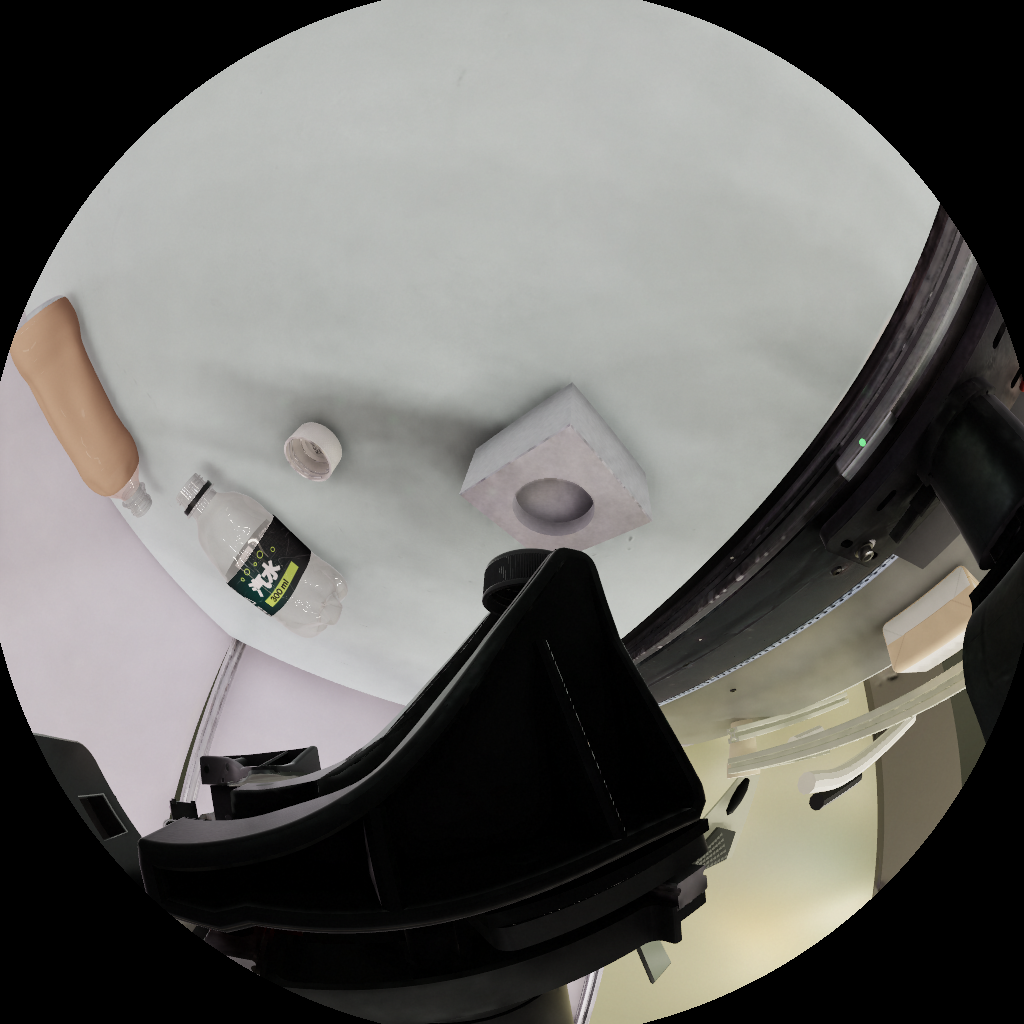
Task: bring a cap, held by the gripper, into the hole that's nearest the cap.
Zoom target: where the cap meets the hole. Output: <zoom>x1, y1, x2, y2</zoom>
<zoom>430, 470, 650, 690</zoom>
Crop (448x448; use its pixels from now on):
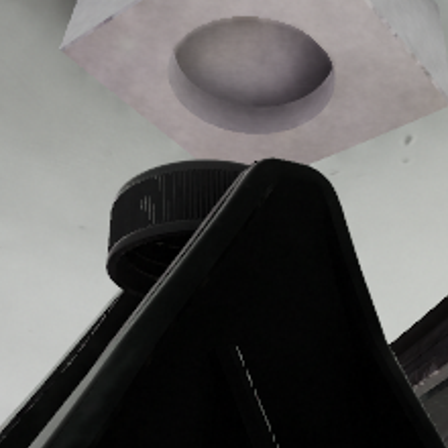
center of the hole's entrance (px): (250, 80)
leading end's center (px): (203, 201)
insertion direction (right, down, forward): [0.15, -0.73, 0.67]
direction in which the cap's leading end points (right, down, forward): [0.01, -0.79, 0.61]
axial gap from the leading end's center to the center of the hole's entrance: 30.7 mm
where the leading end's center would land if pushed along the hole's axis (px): (222, 67)
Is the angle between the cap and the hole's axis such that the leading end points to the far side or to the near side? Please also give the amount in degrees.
5° to the near side
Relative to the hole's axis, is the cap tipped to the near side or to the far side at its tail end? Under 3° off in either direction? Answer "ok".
far side
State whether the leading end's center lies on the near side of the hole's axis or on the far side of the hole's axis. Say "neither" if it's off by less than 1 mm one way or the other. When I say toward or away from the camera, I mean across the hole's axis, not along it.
near side
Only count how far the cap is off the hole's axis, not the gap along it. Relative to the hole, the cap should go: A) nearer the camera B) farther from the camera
B
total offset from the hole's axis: 6.2 mm
